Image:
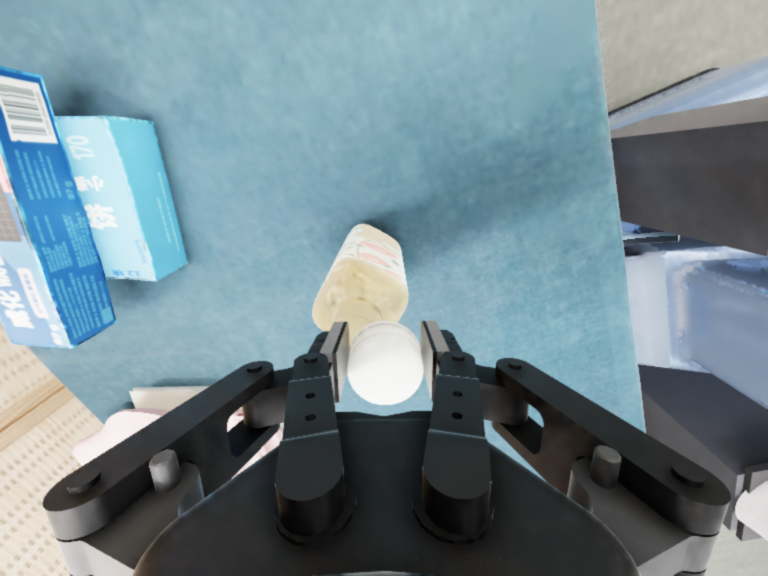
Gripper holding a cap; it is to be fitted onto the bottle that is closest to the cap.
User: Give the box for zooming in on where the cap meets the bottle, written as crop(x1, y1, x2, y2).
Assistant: crop(270, 190, 500, 420)
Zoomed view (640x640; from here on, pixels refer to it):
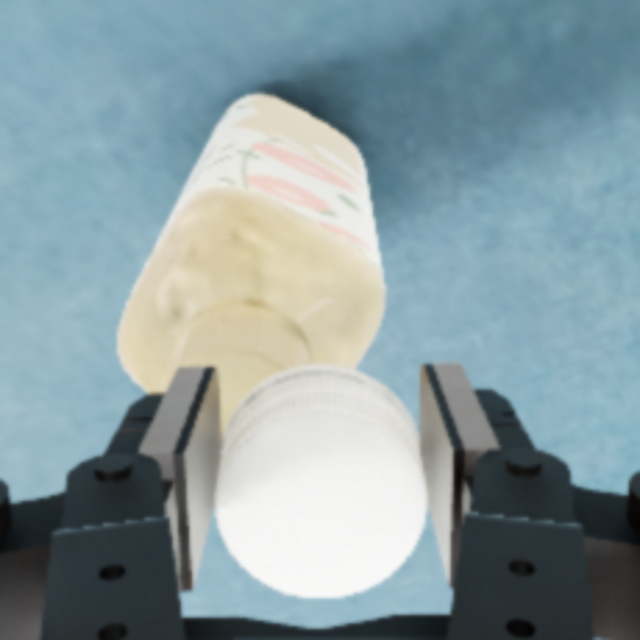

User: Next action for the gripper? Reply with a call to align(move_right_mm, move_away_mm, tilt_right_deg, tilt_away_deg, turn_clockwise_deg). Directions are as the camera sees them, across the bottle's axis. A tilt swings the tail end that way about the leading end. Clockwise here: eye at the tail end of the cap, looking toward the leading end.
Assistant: align(-17.9, 1.8, 1, 8, 0)

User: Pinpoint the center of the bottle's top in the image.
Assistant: [233, 416]

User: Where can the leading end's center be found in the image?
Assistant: [320, 457]

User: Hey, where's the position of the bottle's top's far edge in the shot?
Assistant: [228, 482]

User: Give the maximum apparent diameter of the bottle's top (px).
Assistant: 156 px

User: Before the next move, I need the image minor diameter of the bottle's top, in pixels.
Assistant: 133 px

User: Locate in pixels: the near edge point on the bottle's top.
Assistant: [238, 346]

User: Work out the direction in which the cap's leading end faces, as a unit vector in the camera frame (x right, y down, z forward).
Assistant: [0.00, -0.25, 0.97]

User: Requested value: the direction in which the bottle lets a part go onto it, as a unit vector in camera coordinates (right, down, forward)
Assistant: [0.01, -0.37, 0.93]

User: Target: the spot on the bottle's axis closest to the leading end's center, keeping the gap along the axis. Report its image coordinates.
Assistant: [225, 457]

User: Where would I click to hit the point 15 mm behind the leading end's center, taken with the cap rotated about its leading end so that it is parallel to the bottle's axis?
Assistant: [320, 507]

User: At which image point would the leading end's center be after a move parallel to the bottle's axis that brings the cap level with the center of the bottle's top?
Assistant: [320, 416]
